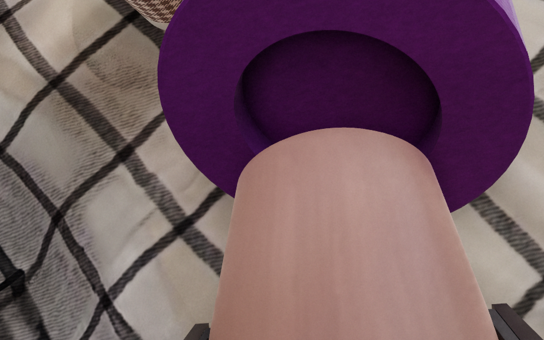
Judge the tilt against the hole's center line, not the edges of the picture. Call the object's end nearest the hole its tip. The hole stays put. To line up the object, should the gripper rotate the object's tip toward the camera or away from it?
Rotate the tip 6° away from the camera.
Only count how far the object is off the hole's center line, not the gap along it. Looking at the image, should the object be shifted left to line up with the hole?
Yes
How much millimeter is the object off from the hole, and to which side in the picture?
2.9 mm to the right
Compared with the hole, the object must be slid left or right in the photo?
Left
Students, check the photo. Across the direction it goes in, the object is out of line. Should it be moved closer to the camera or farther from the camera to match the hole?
Closer
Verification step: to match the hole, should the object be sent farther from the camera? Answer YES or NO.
NO
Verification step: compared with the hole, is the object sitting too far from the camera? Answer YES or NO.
YES
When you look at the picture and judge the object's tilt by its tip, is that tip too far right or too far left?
The tip is too far left.
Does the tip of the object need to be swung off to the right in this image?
Yes.
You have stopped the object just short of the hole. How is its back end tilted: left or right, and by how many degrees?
Right, 11°
